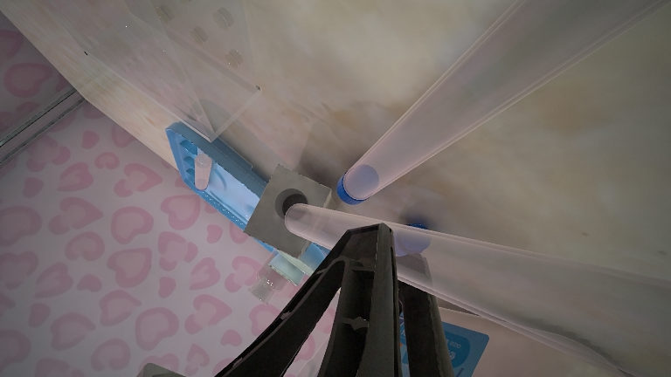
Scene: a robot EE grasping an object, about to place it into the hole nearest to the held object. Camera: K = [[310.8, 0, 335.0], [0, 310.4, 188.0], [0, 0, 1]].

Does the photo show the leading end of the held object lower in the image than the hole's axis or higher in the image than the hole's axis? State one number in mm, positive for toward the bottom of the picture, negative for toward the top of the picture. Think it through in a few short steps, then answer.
Leading end at (299, 218), hole at (291, 204)
Gap along the axis ≈ 6.9 mm
Pushed straight in, it lands at (300, 219)
Its miss has a component of 14.6 px toward the bottom of the picture
Scale that way ≈ 1.95 px/mm
Offset = 14.6 / 1.95 = 7.5 mm
=> 7.5
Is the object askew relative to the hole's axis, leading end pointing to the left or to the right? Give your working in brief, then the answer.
Leading end at (299, 218)
50 mm back along its center line: (352, 235)
If it were straight, that would be at (284, 214)
The difference has a component of 67.2 px to the right
At about 2.96 px/mm, that's 67.2 / 2.96 = 22.7 mm
Its rear end leans asin(22.7 / 50) = 27° that way, so its leading end points to the left
=> Left
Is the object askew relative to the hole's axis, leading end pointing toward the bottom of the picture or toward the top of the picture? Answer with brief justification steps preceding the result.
Leading end at (299, 218)
50 mm back along its center line: (352, 235)
If it were straight, that would be at (284, 214)
The difference has a component of 21.2 px toward the bottom of the picture
At about 2.97 px/mm, that's 21.2 / 2.97 = 7.1 mm
Its rear end leans asin(7.1 / 50) = 8° that way, so its leading end points toward the top of the picture
=> Up
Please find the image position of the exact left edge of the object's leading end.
(284, 219)
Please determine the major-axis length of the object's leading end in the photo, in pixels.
31 px
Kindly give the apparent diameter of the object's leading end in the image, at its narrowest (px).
29 px
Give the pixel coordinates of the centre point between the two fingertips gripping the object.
(387, 243)
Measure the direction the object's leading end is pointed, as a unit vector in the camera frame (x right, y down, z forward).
[-0.47, -0.03, 0.88]
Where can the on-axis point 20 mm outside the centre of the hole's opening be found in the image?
(285, 201)
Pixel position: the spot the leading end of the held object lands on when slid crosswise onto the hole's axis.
(289, 203)
